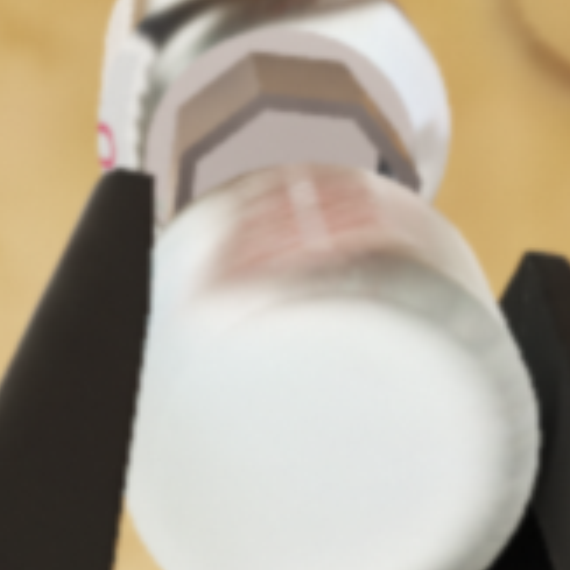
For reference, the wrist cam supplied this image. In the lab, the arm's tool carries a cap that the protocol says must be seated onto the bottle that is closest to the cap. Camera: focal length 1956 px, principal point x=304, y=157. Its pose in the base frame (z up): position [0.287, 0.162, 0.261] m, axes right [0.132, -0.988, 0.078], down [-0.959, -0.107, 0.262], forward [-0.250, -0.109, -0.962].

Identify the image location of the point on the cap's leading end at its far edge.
x=346, y=515

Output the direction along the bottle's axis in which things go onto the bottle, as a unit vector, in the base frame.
[0.00, 0.00, -1.00]

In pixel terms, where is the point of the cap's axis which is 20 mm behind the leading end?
x=333, y=460

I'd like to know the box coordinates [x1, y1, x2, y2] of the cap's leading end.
[115, 161, 493, 519]

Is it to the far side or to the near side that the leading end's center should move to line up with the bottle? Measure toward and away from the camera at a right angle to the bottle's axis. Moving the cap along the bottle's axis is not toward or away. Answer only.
near side

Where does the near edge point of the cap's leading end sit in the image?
x=263, y=166

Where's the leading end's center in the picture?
x=305, y=345

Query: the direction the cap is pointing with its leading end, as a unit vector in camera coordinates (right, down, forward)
[-0.08, -0.26, 0.96]

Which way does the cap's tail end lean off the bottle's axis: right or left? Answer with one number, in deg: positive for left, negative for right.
0

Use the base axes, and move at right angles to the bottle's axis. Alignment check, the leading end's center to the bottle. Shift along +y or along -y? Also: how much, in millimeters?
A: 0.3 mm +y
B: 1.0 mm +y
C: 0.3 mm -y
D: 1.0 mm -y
D

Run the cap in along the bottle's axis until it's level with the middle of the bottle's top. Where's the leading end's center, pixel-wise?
x=281, y=234

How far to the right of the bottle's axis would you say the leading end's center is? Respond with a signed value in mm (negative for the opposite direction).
-1.5

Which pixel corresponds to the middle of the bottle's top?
x=295, y=215

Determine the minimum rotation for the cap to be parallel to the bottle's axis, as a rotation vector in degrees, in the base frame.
[0, 0, 0]

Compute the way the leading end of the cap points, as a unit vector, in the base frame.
[0.00, 0.01, -1.00]

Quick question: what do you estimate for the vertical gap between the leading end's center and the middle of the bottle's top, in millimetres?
26.2 mm

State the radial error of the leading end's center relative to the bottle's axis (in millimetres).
2.0 mm
